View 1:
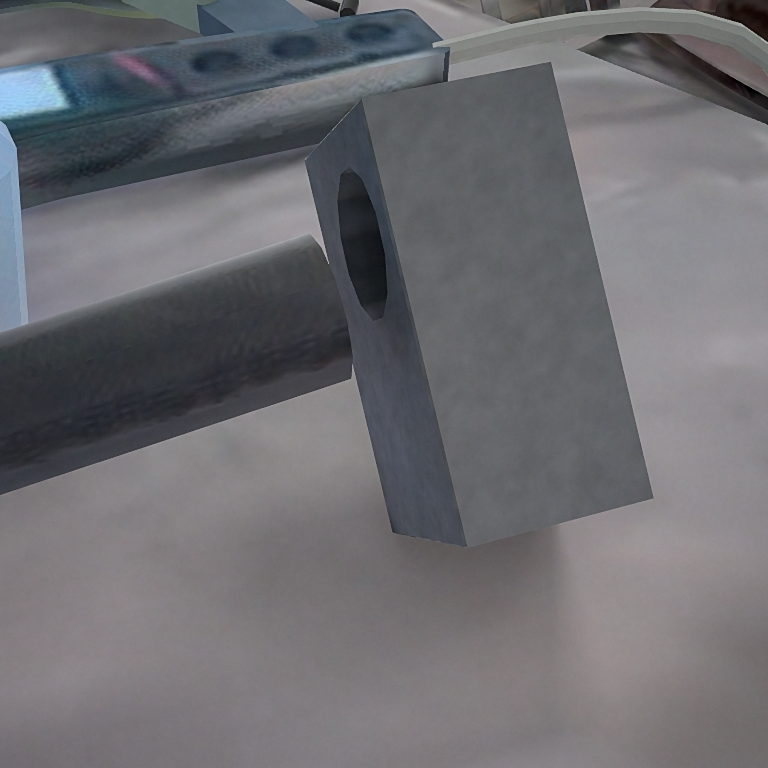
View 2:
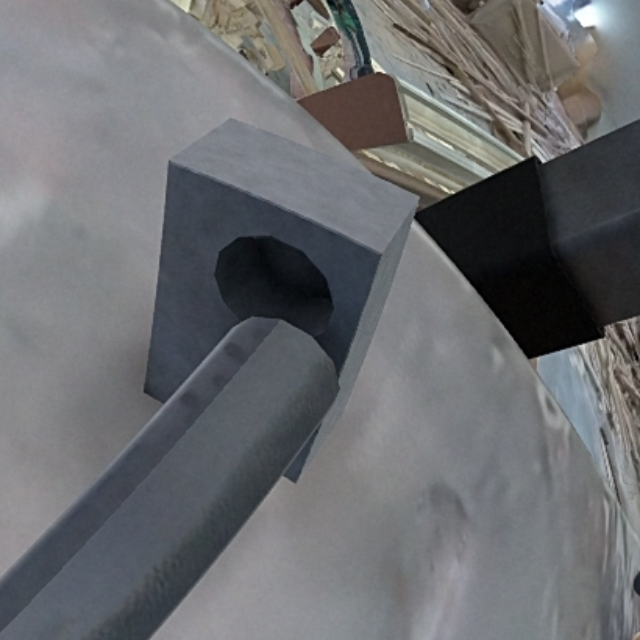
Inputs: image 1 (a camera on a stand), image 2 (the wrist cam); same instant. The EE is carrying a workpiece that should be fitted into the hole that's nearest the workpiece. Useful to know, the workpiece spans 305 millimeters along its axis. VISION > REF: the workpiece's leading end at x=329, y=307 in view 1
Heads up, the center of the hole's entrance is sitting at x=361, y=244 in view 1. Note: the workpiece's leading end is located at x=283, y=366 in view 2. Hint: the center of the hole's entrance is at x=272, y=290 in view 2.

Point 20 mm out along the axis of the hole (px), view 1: x=279, y=262
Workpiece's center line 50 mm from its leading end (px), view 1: x=114, y=377
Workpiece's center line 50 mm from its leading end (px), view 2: x=196, y=476
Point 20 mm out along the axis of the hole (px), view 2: x=244, y=321
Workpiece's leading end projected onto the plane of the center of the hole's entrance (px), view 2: x=300, y=343
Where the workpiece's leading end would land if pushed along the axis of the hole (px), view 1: x=387, y=294
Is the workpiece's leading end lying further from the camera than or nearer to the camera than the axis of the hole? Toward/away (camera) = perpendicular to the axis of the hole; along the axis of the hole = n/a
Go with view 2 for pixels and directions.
Further
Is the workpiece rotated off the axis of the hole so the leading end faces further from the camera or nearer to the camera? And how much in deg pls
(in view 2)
Nearer, 5.4°
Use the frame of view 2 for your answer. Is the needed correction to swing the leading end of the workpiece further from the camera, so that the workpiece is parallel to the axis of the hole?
Yes
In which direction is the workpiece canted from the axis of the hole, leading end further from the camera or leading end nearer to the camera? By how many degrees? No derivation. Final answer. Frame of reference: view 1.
Nearer, 0.6°
